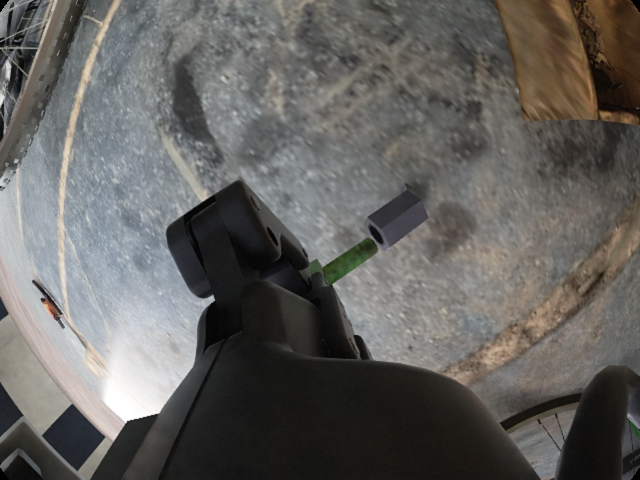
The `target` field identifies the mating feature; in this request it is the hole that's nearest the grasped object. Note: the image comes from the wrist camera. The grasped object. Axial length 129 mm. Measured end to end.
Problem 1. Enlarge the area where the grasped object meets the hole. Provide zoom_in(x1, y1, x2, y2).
zoom_in(300, 190, 400, 290)
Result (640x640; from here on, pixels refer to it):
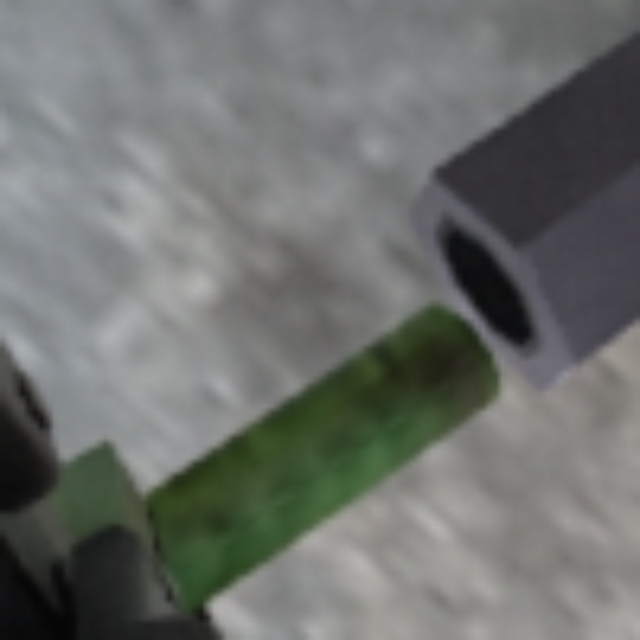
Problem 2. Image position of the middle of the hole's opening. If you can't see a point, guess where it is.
[486, 287]
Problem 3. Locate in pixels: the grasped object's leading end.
[468, 349]
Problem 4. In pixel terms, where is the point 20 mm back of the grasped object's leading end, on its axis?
[317, 453]
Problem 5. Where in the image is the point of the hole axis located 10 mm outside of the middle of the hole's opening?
[412, 340]
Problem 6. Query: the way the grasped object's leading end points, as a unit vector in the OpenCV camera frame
[0.82, -0.52, 0.24]
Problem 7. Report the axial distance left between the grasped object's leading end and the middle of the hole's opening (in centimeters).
0.56
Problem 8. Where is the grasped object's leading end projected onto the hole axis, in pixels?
[445, 316]
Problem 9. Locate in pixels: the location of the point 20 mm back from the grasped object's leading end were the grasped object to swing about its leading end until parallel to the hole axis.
[314, 458]
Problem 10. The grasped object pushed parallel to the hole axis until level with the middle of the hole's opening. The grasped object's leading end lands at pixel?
[509, 319]
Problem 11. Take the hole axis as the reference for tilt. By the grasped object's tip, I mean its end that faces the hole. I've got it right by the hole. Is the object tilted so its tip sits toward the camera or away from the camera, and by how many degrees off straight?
Tip away from the camera, 6°
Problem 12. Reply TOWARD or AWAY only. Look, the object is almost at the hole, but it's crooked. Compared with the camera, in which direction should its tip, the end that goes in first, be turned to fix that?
TOWARD
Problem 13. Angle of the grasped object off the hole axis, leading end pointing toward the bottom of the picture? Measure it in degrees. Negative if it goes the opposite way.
1
